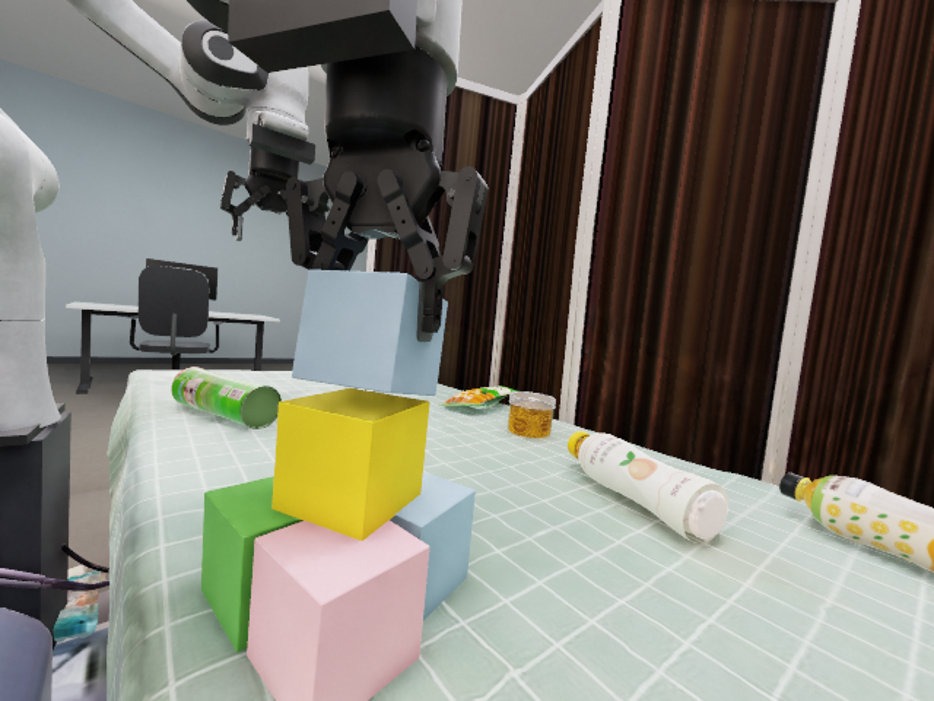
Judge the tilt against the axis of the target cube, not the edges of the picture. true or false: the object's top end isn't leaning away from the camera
false
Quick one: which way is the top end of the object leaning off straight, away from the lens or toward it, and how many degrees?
Away from the lens, 9°
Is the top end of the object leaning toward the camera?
No
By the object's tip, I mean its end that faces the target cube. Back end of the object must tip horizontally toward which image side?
Left
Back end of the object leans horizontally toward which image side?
Right
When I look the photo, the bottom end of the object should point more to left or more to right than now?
right
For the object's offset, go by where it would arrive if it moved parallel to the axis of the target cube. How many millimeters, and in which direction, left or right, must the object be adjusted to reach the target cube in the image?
5 mm, left
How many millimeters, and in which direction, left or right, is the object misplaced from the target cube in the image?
5 mm, right
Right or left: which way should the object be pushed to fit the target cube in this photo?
It should be pushed to the left.
